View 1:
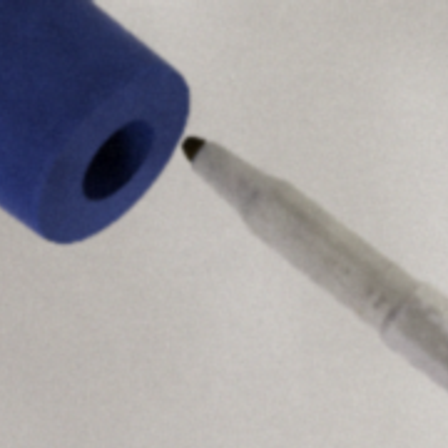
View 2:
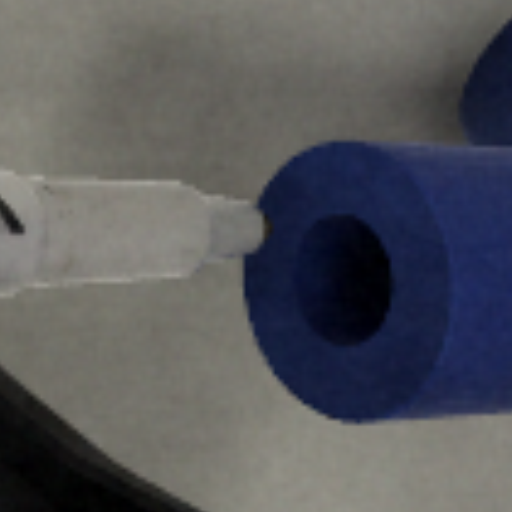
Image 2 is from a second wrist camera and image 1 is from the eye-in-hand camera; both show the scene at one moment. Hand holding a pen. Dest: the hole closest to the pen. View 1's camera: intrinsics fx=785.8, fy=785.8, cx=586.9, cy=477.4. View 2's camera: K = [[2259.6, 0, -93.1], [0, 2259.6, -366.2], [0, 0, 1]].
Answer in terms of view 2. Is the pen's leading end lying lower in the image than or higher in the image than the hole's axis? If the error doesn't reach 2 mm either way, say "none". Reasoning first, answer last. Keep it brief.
Leading end at (266, 227), hole at (342, 279)
Gap along the axis ≈ 2.4 mm
Pushed straight in, it lands at (284, 227)
Its miss has a component of 52.2 px up in the image
Scale that way ≈ 11.55 px/mm
Offset = 52.2 / 11.55 = 4.5 mm
Final answer: higher

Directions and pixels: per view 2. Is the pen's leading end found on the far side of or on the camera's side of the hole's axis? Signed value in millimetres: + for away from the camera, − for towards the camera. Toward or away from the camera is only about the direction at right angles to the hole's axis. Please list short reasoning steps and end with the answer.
View 2: leading end at (266, 227), hole at (342, 279)
View 1: leading end at (185, 141), hole at (119, 160)
Let g be the gap along the axis, d the offset away from view 2's camera, and s the offset downward in view 2
s ≈ -4.5 mm
In view 2 it looks 6.5 mm out along the axis: 0.65 g + 0.76 d + 0.01 s = 6.5
In view 1 it looks 3.8 mm out along the axis: 0.93 g - 0.01 d - 0.36 s = 3.8
Solving: g = 2.4 mm, d = 6.5 mm
Final answer: 6.5
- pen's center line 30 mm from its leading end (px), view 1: (393, 302)
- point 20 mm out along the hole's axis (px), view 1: (271, 276)
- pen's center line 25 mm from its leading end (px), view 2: (62, 231)
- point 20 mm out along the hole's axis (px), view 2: (184, 281)
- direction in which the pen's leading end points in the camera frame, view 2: [0.78, 0.15, 0.61]
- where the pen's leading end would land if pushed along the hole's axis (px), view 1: (167, 127)
